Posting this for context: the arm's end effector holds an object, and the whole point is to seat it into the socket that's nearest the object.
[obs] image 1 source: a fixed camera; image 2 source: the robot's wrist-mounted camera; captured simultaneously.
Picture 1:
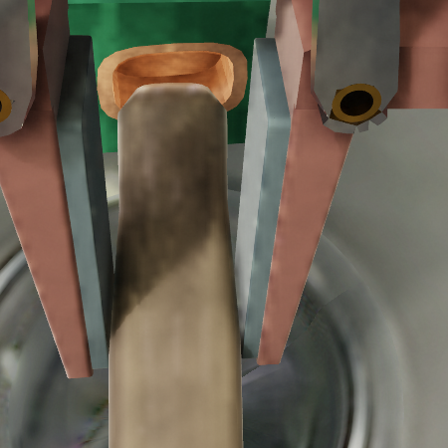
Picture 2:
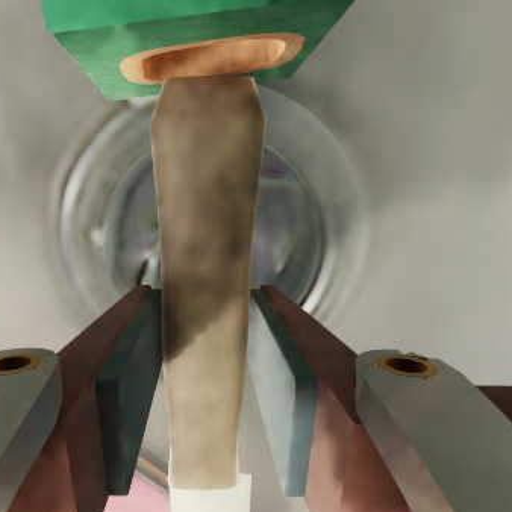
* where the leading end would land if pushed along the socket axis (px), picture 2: (208, 66)
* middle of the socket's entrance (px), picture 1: (174, 84)
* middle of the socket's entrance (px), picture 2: (210, 61)
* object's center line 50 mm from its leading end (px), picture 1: (176, 278)
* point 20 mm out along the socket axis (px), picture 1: (185, 142)
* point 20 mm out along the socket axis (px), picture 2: (219, 174)
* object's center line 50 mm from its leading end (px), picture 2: (206, 309)
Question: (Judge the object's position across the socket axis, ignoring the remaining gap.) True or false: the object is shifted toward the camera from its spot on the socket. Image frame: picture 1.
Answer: False
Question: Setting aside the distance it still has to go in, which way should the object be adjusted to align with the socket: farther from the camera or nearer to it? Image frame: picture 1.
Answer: Nearer
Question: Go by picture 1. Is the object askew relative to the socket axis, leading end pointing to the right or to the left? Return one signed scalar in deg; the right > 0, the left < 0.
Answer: 7
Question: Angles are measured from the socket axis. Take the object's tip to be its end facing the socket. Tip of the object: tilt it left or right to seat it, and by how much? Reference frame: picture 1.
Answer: Left by 7°
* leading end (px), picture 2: (208, 75)
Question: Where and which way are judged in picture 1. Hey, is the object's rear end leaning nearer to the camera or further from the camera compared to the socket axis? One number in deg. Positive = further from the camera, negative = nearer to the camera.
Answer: 2
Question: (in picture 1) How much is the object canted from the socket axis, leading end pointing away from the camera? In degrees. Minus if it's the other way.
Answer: -2
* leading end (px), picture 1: (173, 97)
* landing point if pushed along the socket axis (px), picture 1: (172, 93)
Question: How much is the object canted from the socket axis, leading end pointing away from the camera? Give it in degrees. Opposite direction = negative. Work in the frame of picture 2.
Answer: -2
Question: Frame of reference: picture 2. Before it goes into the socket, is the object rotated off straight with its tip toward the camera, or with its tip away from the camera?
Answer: It's rotated with its tip toward the camera.
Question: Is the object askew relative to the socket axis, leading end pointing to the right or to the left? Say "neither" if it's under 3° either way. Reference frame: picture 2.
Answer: right
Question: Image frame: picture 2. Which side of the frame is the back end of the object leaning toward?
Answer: Left
